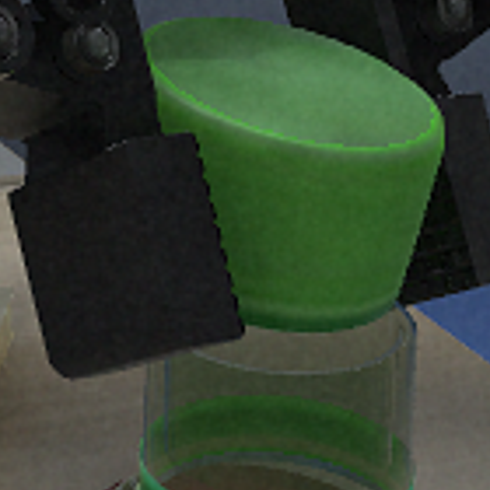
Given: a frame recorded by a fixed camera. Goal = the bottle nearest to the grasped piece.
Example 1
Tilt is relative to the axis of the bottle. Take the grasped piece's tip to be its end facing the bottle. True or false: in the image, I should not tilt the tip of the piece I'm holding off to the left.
True
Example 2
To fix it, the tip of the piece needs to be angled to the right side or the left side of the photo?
It needs to be angled to the right side.
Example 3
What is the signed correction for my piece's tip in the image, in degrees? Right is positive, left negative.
12°
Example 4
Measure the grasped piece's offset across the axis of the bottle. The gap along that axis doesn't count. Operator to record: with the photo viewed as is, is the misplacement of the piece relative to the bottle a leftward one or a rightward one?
Leftward
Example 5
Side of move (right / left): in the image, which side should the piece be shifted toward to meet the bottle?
Right
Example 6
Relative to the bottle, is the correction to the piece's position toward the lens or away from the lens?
Toward the lens
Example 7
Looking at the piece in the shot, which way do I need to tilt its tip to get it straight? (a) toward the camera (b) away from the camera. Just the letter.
a
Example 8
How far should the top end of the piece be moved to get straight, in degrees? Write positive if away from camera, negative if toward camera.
+4°
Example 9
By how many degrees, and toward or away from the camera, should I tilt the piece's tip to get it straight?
4 degrees, toward the camera.
